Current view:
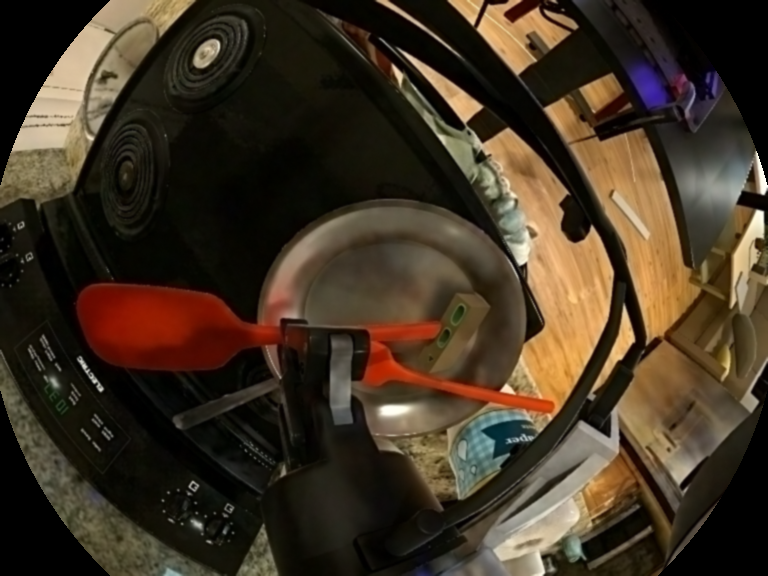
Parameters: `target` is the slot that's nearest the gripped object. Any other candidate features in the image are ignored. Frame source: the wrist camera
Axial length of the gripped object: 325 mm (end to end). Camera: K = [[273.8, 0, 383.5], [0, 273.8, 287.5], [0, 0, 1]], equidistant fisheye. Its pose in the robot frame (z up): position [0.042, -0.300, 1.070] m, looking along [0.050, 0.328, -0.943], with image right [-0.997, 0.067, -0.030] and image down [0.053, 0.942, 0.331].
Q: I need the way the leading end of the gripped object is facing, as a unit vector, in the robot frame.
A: [-0.80, 0.28, -0.53]

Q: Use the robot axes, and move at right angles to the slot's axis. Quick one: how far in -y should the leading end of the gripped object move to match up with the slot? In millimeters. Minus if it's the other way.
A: -8.2

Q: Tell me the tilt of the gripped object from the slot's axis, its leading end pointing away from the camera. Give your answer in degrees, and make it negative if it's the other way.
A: -4

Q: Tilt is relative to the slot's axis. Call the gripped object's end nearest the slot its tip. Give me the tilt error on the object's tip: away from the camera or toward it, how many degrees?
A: Toward the camera, 4°
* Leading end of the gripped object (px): (438, 329)
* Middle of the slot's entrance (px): (444, 337)
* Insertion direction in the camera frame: [0.79, 0.06, 0.61]
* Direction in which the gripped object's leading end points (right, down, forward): [0.83, 0.05, 0.55]
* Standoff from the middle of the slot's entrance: 9.3 mm
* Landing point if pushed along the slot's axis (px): (443, 329)
